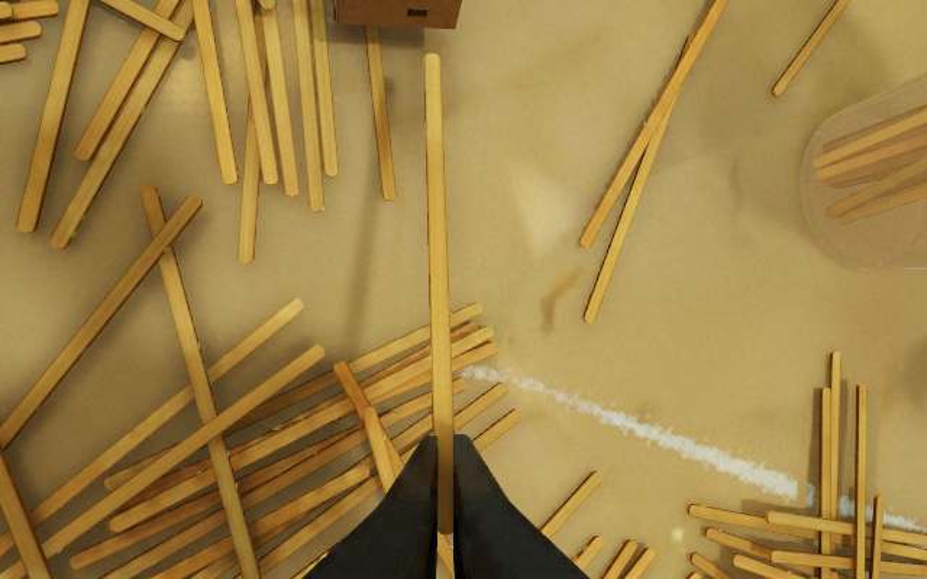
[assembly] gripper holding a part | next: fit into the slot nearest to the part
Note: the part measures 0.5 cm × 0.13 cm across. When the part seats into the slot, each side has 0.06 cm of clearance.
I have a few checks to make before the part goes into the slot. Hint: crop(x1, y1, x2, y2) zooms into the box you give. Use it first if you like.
crop(340, 0, 500, 160)
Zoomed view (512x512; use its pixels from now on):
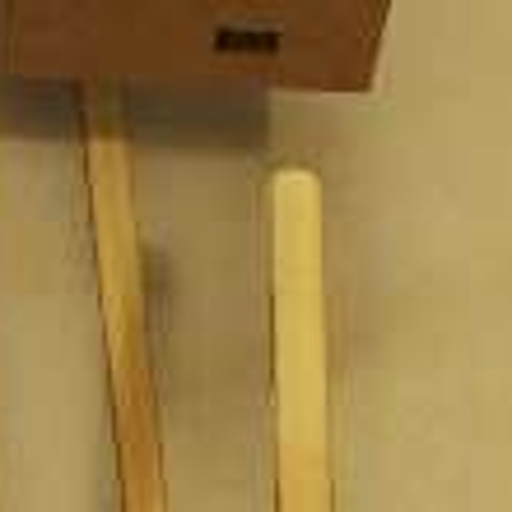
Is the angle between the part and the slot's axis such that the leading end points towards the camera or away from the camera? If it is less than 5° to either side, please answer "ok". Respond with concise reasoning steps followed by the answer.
Leading end at (294, 175)
30 mm back along its center line: (302, 440)
If it were straight, that would be at (340, 439)
The difference has a component of 3.4 px towards the camera
At about 6.64 px/mm, that's 3.4 / 6.64 = 0.5 mm
Its back end leans asin(0.5 / 30) = 1° that way, so its leading end points away from the camera
Answer: ok
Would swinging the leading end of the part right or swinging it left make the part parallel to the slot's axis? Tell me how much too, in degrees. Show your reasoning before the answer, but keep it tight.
Leading end at (294, 175)
30 mm back along its center line: (302, 440)
If it were straight, that would be at (340, 439)
The difference has a component of 37.8 px left
At about 11.19 px/mm, that's 37.8 / 11.19 = 3.4 mm
Its back end leans asin(3.4 / 30) = 7° that way, so its leading end points right
Answer: Left, 7°
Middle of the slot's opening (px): (246, 41)
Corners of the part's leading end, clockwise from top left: (271, 166), (319, 172), (317, 183), (269, 177)
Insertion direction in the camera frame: [-0.16, -0.94, 0.31]
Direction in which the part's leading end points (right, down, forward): [-0.04, -0.95, 0.32]
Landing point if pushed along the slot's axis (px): (271, 43)
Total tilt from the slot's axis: 7°
